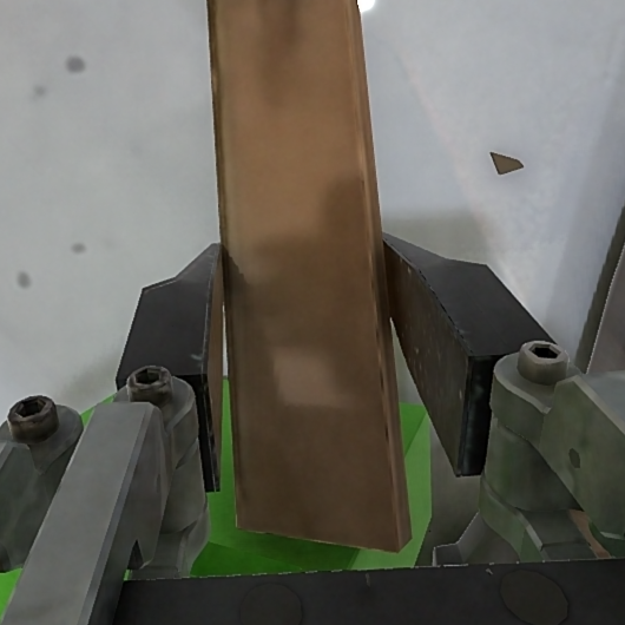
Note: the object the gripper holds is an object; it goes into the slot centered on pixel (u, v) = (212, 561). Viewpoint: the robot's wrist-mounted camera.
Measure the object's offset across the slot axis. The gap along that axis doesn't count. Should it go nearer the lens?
No

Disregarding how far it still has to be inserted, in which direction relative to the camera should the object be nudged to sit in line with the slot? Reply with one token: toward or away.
away

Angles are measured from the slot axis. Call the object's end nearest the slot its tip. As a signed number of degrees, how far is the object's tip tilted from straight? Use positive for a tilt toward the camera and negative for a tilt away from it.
+20°

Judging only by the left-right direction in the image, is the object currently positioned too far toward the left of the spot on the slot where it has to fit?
No

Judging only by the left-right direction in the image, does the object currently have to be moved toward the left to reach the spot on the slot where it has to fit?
Yes
